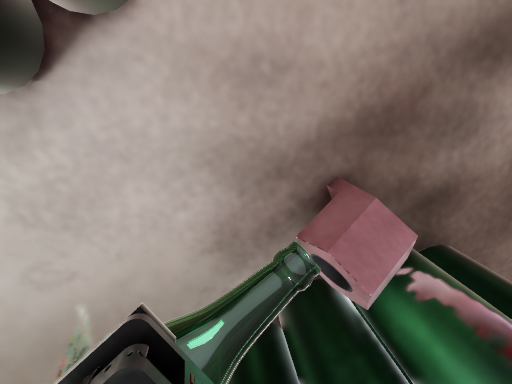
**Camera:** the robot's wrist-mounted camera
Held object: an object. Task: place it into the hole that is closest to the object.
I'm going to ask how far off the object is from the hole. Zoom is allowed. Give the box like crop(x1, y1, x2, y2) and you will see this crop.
crop(180, 144, 420, 384)
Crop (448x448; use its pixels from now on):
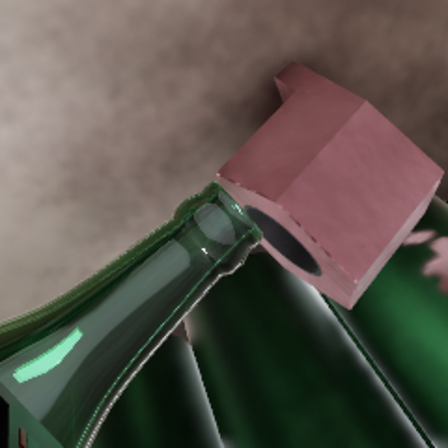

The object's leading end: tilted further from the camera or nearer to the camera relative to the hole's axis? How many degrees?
nearer, 9.4°

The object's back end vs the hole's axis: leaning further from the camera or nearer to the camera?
further

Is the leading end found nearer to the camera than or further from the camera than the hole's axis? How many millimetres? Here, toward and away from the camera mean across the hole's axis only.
Unclear from this view: somewhere between 10.0 mm nearer and 1.0 mm further. A closer look or another angle would help.
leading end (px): (238, 207)
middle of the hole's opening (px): (280, 240)
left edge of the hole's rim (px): (246, 209)
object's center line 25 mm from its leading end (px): (185, 254)
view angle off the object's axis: 86.3°
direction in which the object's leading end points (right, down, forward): [0.76, -0.65, 0.07]
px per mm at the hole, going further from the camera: 0.7
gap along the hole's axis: 2.6 mm
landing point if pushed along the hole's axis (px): (243, 202)
